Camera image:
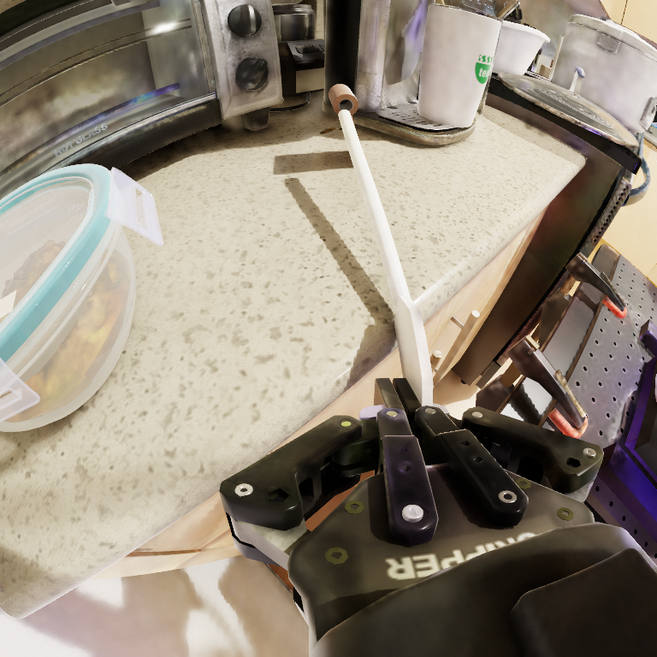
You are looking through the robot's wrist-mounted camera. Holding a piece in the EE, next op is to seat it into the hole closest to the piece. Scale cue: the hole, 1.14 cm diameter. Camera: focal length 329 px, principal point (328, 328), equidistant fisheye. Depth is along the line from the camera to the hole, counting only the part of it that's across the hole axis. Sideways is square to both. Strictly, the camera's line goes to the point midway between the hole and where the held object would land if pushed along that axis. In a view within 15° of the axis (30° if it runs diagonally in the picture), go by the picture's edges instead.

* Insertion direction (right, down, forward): [-0.10, -0.82, 0.57]
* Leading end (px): (343, 113)
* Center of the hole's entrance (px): (346, 105)
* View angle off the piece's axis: 35.6°
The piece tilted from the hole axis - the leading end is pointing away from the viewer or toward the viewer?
Toward
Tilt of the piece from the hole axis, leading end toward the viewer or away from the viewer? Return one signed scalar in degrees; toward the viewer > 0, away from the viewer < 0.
15.4
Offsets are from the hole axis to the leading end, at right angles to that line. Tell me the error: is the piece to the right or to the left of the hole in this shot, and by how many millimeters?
To the left, 4.7 millimeters
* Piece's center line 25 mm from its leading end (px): (348, 130)
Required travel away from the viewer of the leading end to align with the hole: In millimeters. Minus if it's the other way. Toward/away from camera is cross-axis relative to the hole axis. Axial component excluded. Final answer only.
-2.5
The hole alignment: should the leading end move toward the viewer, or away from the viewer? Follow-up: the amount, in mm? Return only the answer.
2.5 mm toward
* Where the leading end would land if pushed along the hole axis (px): (342, 110)
